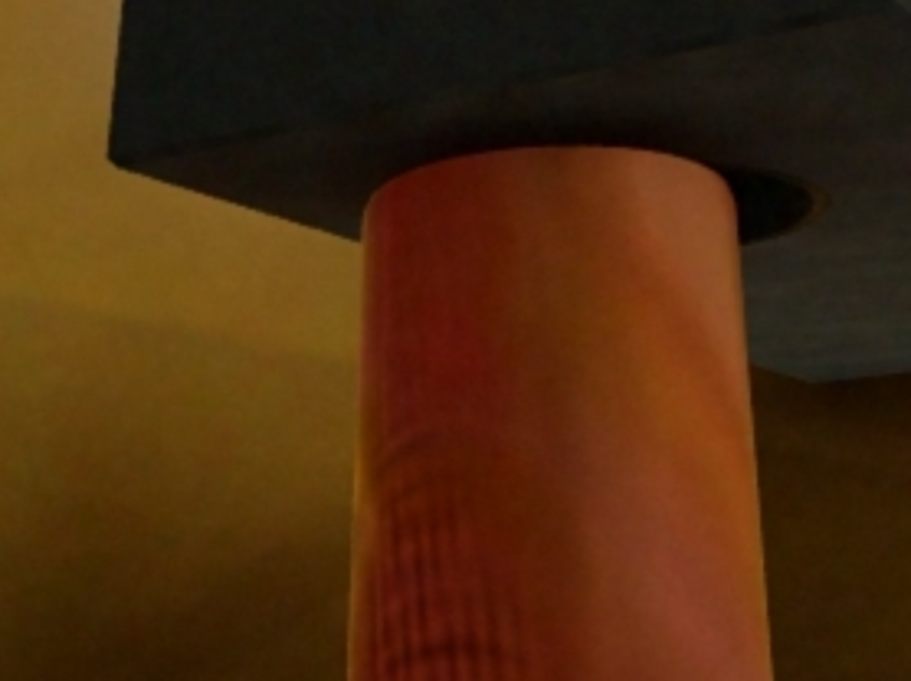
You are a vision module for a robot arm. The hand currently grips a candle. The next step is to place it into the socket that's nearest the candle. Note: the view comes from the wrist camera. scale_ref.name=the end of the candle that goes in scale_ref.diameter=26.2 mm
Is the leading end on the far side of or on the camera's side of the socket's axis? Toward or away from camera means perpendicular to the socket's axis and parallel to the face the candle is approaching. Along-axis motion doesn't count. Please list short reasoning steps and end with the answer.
Leading end at x=549, y=203, socket at x=627, y=215
Gap along the axis ≈ 1.9 mm
Pushed straight in, it lands at x=548, y=176
Its miss has a component of 41.9 px towards the camera
Scale that way ≈ 3.34 px/mm
Offset = 41.9 / 3.34 = 12.5 mm
Final answer: Camera's side
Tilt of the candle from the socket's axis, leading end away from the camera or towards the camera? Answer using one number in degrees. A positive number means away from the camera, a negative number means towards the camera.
3
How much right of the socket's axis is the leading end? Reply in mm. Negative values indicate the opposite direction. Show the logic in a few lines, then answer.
Leading end at x=549, y=203, socket at x=627, y=215
Gap along the axis ≈ 1.9 mm
Pushed straight in, it lands at x=548, y=176
Its miss has a component of 77.1 px left
Scale that way ≈ 13.48 px/mm
Offset = 77.1 / 13.48 = 5.7 mm
Final answer: -5.7
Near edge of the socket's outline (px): x=629, y=166
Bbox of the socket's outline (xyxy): [441, 166, 814, 256]
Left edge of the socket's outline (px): x=439, y=222
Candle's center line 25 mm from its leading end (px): x=561, y=597
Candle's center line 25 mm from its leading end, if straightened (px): x=557, y=599
